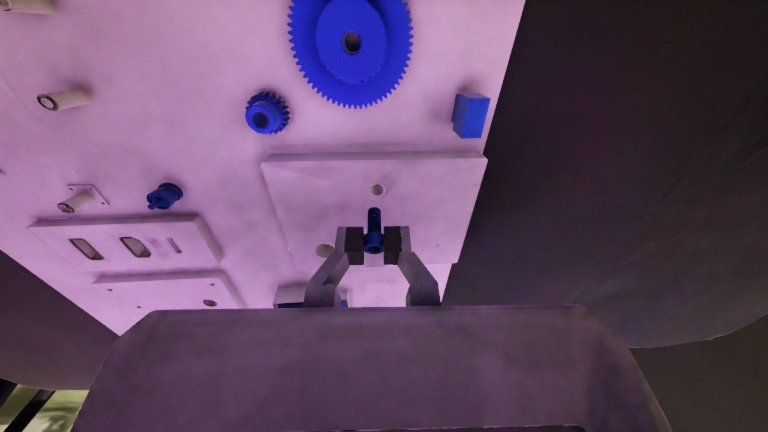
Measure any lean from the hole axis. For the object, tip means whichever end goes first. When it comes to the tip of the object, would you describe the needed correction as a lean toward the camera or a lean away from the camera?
Away
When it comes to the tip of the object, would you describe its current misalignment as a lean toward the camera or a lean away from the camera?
Toward
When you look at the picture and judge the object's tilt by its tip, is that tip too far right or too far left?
The tip is too far right.
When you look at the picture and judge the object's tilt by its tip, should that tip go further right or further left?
The tip should go further left.
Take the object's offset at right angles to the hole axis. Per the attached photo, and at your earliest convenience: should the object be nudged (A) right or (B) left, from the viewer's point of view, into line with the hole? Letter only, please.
A
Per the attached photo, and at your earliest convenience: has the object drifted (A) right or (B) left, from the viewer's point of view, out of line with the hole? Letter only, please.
B
